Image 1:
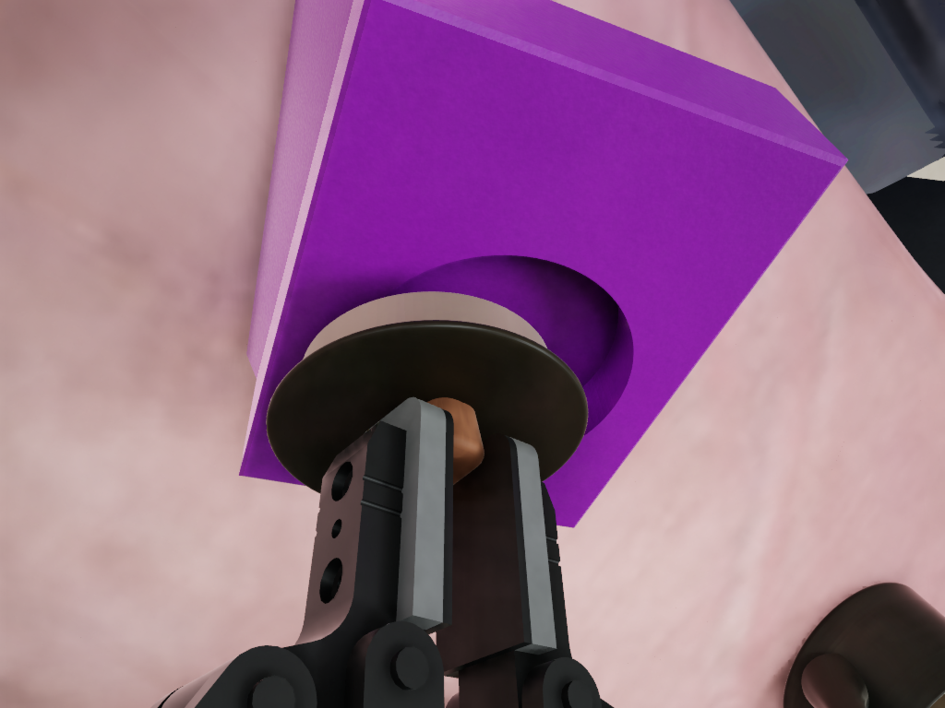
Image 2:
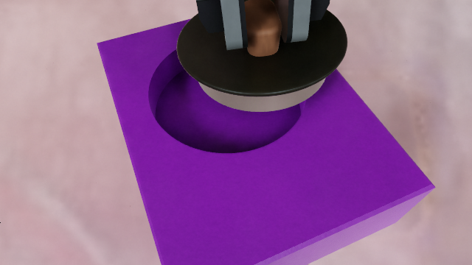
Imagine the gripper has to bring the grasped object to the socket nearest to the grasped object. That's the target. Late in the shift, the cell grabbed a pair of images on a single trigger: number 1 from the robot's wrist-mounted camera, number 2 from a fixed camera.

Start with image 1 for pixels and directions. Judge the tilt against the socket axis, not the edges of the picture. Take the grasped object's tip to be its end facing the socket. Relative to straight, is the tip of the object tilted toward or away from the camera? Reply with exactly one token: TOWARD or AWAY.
TOWARD

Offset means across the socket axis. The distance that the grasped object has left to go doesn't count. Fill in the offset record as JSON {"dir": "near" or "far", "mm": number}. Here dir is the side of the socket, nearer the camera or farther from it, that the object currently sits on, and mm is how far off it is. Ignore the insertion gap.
{"dir": "near", "mm": 5.6}

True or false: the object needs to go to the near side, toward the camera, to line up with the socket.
False

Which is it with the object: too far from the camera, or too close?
Too close to the camera, 5.6 mm.

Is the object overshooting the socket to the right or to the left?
left

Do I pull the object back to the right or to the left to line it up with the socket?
right
